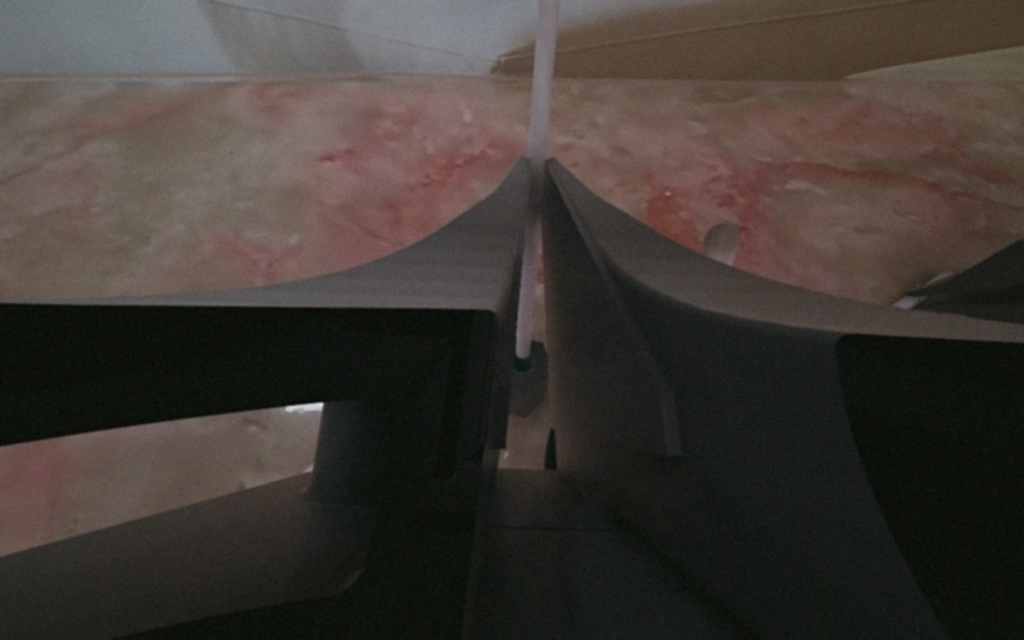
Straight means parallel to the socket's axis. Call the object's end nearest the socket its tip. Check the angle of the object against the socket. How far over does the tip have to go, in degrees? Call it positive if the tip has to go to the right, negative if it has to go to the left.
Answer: -2°
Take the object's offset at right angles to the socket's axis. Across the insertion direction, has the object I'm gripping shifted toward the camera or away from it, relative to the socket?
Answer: It has shifted away from the camera.
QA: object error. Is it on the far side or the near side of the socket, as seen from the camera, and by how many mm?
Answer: Far side, 1.8 mm
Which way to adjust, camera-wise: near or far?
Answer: Near.
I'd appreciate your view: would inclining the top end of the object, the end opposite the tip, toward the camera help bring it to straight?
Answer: Yes
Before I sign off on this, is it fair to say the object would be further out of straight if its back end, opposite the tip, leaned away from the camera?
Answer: Yes
